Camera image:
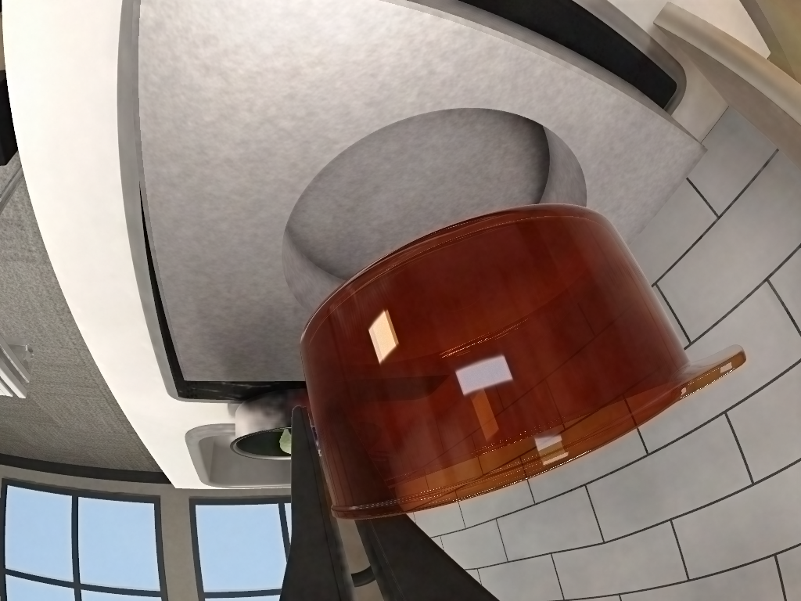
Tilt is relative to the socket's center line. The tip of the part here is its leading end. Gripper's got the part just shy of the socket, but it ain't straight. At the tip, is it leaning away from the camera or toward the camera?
Toward

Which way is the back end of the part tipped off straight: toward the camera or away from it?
The back end is tipped away from the camera.
